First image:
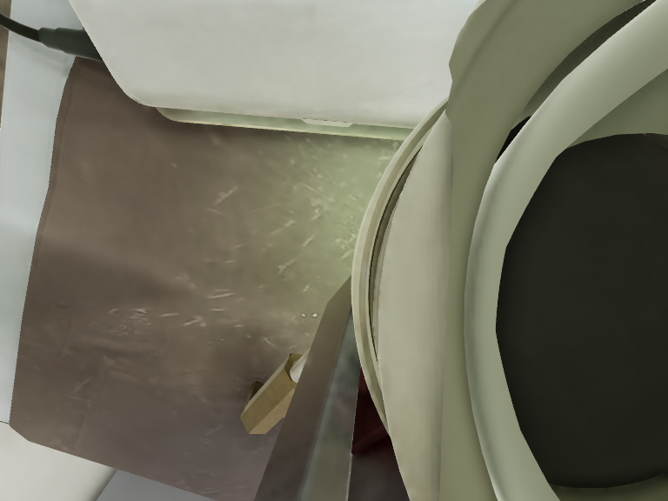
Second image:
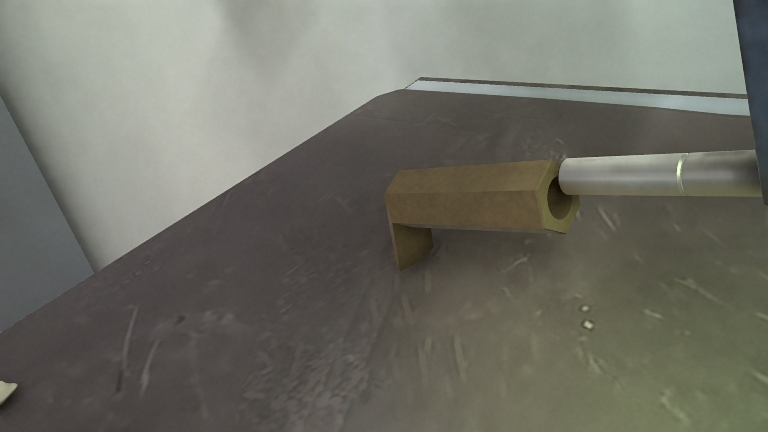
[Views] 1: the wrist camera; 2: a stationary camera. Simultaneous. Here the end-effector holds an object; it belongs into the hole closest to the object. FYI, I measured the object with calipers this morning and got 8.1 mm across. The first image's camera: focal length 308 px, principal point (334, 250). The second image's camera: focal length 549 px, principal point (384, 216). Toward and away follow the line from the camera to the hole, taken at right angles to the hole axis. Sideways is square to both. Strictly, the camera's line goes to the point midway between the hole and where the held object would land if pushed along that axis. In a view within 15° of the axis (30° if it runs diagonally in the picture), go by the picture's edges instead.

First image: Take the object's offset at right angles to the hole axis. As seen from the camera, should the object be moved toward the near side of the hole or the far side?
far

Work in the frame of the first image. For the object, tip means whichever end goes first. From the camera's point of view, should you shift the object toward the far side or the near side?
The far side
